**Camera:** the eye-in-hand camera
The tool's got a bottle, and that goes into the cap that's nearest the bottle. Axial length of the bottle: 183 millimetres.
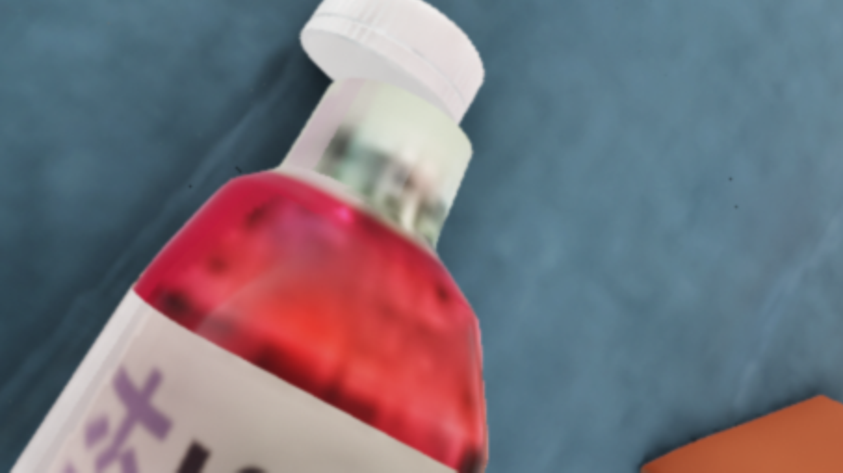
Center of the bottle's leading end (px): (396, 124)
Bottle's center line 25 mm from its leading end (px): (342, 228)
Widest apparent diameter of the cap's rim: 160 px
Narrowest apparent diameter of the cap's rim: 45 px
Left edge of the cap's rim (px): (308, 42)
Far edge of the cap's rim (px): (367, 101)
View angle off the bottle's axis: 67°
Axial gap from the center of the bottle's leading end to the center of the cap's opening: 5.4 mm
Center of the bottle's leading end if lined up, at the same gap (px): (361, 104)
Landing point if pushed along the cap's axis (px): (409, 104)
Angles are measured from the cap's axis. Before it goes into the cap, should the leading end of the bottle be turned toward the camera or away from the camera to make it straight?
toward
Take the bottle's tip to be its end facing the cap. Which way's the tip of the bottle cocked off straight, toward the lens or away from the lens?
Away
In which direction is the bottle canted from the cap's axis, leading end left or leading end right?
Left
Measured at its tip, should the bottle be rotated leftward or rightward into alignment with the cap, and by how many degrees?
Rightward, 4°
